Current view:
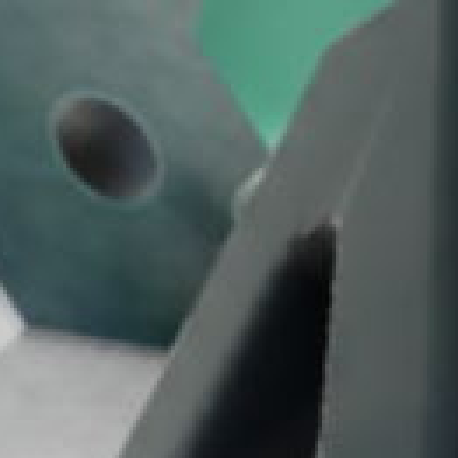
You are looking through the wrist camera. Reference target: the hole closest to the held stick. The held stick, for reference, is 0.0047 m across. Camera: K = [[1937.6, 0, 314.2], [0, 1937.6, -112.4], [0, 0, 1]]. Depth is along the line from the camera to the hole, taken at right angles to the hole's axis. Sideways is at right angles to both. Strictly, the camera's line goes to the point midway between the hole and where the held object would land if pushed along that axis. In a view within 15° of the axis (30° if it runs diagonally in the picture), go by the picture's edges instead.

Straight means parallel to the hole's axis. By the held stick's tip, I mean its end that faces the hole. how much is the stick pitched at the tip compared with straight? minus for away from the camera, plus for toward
-9°
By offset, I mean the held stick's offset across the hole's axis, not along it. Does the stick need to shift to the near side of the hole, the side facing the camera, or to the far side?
near
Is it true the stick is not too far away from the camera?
No
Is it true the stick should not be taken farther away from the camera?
Yes
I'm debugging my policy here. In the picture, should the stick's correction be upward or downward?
Upward
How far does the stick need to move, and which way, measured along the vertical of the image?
10 mm toward the top
